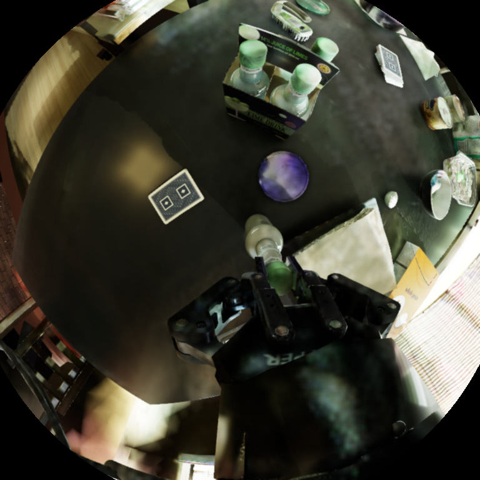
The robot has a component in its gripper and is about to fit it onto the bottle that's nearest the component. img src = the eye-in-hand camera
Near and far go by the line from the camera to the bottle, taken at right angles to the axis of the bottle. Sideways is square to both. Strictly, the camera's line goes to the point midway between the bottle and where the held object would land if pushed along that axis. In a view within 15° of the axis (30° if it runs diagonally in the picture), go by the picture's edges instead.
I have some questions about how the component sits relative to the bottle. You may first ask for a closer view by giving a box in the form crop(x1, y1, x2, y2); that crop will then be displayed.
crop(210, 230, 310, 330)
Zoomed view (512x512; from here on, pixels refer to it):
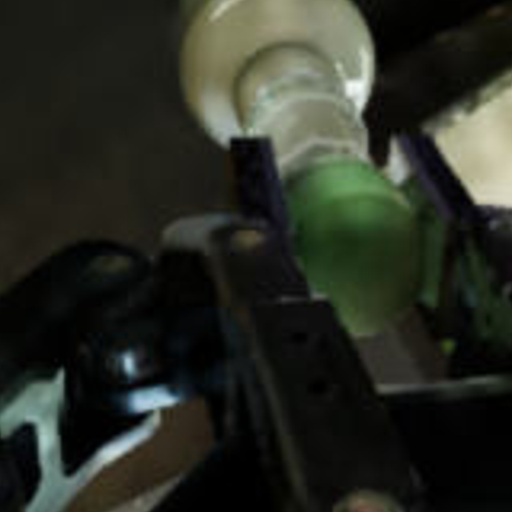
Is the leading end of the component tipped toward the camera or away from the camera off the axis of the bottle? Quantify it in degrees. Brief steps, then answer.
Leading end at x=333, y=221
20 mm back along its center line: x=352, y=263
If it were straight, that would be at x=354, y=278
The difference has a component of 14.2 px toward the camera
At about 5.16 px/mm, that's 14.2 / 5.16 = 2.8 mm
Its back end leans asin(2.8 / 20) = 8° that way, so its leading end points away from the camera
Answer: Away, 8 degrees
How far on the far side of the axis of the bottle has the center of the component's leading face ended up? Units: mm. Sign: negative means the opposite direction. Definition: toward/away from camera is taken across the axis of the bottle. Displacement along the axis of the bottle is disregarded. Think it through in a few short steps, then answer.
Leading end at x=333, y=221, bottle at x=323, y=187
Gap along the axis ≈ 4.6 mm
Pushed straight on, it lands at x=328, y=209
Its miss has a component of 22.6 px away from the camera
Scale that way ≈ 4.78 px/mm
Offset = 22.6 / 4.78 = 4.7 mm
Answer: 4.7
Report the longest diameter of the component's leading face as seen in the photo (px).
139 px
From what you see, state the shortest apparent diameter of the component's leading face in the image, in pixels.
127 px
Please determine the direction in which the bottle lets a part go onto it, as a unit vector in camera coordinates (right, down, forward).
[0.00, -0.31, 0.95]
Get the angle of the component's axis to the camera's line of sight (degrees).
22 degrees
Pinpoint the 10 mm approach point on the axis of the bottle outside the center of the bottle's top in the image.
x=332, y=212
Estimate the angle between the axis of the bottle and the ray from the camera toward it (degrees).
28 degrees
